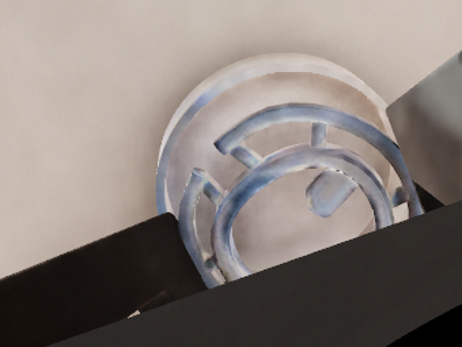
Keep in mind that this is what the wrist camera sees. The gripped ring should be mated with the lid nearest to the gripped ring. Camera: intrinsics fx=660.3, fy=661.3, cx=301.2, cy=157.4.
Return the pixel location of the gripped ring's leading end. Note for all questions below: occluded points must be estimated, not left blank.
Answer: (298, 222)

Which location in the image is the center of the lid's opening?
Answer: (288, 189)

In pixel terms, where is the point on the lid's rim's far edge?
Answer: (325, 283)

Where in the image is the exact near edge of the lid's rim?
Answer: (244, 79)

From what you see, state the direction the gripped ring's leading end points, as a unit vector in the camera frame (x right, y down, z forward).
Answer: [-0.01, -0.39, 0.92]

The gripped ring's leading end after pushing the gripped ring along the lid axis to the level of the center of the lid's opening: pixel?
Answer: (280, 178)

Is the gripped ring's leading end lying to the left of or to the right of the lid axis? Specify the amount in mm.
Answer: Left, 0.5 mm

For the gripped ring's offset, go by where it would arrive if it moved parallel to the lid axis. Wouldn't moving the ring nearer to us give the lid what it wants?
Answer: No

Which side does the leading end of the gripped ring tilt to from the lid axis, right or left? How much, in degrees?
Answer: Right, 10 deg
